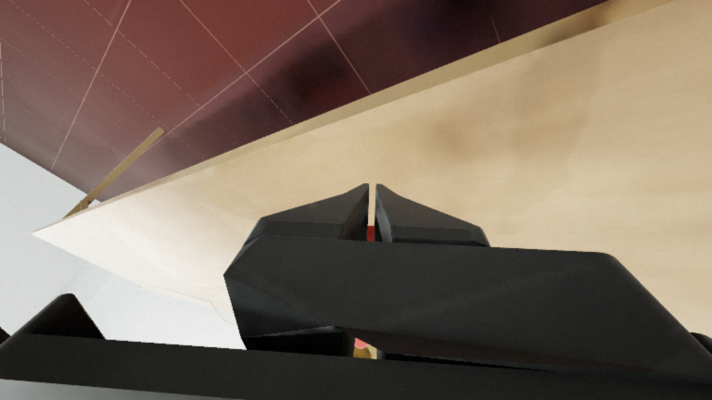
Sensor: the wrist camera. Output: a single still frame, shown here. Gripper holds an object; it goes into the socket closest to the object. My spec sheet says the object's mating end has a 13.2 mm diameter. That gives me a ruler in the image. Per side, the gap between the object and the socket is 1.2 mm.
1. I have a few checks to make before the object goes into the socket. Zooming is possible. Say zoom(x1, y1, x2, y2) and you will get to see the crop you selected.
zoom(300, 300, 400, 400)
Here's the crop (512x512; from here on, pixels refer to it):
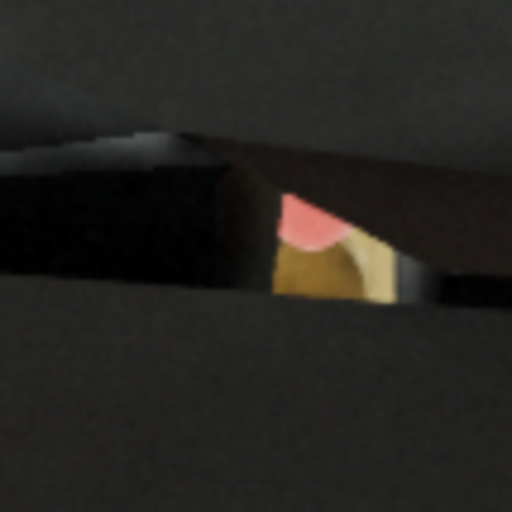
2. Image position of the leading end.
(311, 207)
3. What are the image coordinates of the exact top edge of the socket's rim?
(316, 221)
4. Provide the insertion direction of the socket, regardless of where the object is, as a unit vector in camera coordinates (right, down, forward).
[-0.02, 0.56, 0.83]
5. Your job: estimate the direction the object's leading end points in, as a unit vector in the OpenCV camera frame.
[-0.04, 0.78, 0.62]
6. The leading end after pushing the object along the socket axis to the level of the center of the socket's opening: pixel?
(304, 241)
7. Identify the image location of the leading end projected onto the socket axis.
(325, 251)
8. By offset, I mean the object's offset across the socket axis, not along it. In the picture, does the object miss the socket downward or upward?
It misses upward in the picture.
